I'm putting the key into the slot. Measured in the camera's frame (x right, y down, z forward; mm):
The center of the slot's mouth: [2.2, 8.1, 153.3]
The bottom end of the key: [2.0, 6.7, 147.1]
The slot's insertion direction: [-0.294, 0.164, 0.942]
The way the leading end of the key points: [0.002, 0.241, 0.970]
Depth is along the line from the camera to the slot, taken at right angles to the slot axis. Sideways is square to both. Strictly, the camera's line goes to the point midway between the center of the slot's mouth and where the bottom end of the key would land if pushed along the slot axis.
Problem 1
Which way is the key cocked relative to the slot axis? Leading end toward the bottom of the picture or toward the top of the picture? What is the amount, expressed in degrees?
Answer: Down, 10°
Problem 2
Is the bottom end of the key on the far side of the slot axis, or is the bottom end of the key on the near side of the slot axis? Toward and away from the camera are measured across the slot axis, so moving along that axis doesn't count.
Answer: Near side
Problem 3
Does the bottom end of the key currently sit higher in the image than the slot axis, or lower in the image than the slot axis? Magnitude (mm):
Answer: Higher, 1.1 mm
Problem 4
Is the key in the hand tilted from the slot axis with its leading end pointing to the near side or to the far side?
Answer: Far side
